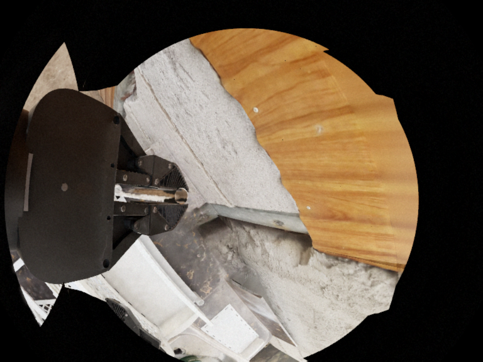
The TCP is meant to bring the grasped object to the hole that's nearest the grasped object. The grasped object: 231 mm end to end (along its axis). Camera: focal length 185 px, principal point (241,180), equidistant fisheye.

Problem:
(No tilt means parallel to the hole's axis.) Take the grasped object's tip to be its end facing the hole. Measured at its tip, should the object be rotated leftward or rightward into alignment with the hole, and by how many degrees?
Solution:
Rightward, 11°
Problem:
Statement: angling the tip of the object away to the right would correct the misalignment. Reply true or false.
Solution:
true
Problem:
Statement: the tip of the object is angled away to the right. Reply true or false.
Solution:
false
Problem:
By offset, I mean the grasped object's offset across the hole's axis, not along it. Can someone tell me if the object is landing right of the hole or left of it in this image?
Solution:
It's landing right of it.
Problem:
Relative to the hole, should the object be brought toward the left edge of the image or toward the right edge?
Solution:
It should be brought toward the left edge.
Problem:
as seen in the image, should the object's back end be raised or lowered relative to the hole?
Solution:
it should be lowered.
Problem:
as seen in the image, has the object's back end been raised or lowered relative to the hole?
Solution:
it's been raised.
